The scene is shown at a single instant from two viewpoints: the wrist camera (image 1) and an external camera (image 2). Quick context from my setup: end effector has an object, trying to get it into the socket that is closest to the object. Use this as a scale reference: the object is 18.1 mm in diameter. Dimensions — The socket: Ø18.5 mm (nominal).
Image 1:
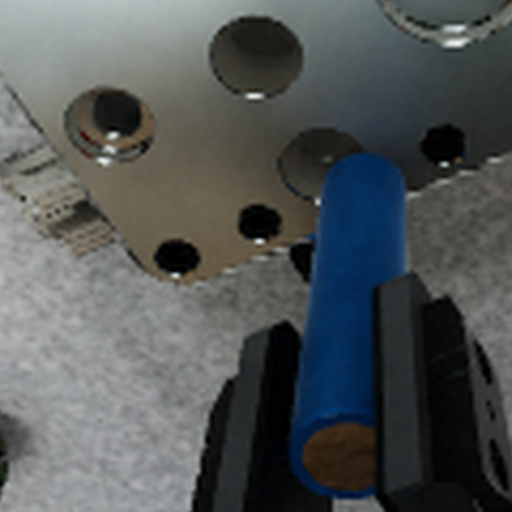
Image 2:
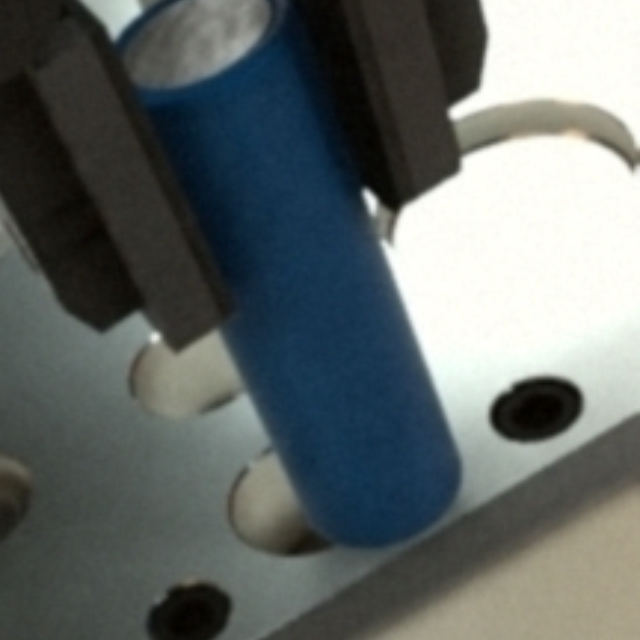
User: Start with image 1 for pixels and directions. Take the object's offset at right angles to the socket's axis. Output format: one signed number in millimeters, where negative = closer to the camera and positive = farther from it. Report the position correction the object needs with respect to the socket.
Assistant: -3.3

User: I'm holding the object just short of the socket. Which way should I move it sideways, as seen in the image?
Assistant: Left.

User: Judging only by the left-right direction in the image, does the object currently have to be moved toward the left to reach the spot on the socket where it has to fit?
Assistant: Yes

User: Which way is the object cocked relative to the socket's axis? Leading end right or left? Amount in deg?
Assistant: right, 1 degree
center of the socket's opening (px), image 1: (323, 165)
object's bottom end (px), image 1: (364, 186)
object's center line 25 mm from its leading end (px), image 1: (359, 269)
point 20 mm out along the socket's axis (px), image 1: (316, 228)
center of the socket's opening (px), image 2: (308, 492)
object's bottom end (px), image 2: (382, 489)
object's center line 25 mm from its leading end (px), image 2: (319, 335)
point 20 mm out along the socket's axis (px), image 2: (257, 376)
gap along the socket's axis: 0.21 cm
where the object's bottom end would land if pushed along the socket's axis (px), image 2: (387, 500)
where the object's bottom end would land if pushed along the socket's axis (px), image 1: (364, 180)
